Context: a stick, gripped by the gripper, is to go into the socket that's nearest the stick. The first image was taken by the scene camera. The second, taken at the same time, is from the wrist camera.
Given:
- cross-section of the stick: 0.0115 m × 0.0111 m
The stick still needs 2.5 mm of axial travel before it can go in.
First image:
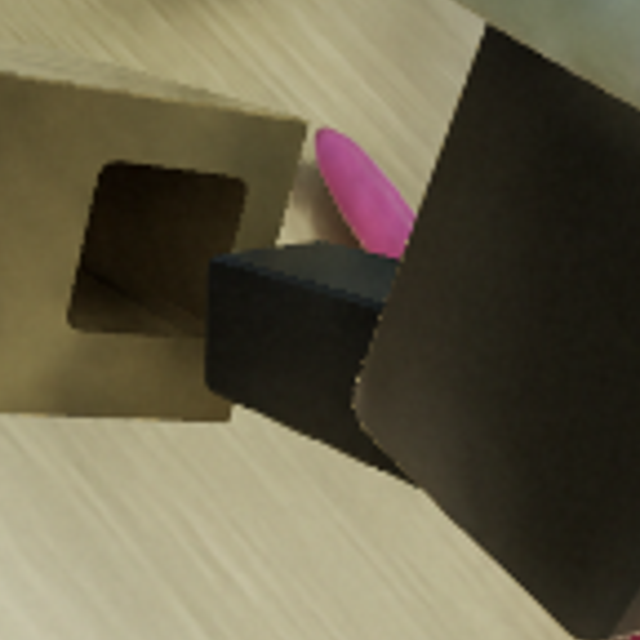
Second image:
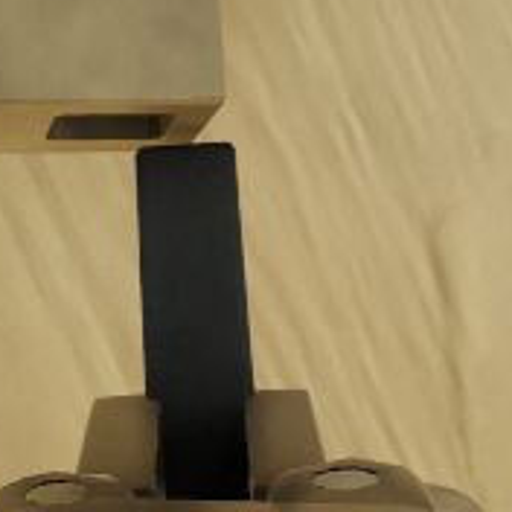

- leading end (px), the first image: (261, 314)
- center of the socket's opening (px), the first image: (157, 253)
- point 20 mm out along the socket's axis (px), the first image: (310, 331)
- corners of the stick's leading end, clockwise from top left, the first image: (200, 254), (323, 236), (317, 370), (198, 392)
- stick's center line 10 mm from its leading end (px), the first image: (339, 341)
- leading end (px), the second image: (186, 155)
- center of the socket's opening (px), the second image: (109, 127)
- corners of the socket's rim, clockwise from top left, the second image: (54, 114), (178, 113), (160, 139), (43, 140)
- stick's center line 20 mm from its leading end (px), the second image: (197, 338)
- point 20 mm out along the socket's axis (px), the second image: (116, 315)
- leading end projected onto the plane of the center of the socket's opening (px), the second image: (185, 133)
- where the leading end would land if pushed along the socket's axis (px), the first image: (243, 305)
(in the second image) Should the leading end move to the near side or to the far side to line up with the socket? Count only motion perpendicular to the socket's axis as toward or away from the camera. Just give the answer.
near side
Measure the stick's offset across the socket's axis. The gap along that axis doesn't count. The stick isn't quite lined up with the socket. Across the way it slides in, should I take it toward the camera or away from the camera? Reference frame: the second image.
toward
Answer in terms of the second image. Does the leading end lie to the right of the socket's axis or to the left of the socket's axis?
right
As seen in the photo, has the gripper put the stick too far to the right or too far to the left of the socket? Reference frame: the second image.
It has put it too far to the right.
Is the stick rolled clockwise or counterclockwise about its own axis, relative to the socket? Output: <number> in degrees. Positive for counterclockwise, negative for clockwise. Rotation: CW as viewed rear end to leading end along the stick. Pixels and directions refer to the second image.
12
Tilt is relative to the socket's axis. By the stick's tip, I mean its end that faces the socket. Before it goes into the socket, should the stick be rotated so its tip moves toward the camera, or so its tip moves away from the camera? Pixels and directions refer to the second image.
It should be rotated so its tip moves toward the camera.
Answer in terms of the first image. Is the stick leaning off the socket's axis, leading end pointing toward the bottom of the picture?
yes
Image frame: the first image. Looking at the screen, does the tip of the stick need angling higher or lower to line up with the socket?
Higher
